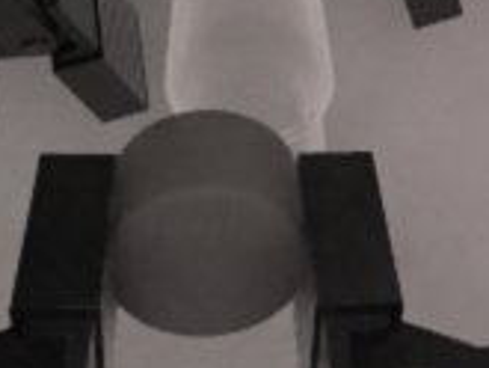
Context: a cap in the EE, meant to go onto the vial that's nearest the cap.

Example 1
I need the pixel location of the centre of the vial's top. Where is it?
(252,153)
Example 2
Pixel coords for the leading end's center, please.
(205,180)
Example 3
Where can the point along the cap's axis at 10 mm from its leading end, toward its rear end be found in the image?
(205,251)
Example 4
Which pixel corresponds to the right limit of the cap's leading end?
(299,178)
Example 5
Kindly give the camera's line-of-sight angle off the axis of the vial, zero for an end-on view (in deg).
37.7°
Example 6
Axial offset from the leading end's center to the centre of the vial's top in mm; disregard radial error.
1.9 mm
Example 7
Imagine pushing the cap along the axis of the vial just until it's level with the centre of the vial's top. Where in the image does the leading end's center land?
(205,169)
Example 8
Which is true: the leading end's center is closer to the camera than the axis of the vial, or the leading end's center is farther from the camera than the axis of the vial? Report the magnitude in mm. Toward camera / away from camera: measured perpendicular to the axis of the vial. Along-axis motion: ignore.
Farther, 2.2 mm
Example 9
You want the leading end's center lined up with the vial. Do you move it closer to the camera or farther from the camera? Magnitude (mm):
Closer, 2.2 mm
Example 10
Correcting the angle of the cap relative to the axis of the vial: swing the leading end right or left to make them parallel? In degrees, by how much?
Right, 1.0°
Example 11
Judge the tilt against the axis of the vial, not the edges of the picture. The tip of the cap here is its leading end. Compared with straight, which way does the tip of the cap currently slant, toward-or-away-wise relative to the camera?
Toward the camera
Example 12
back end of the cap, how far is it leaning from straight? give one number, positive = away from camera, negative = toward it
+3.5°
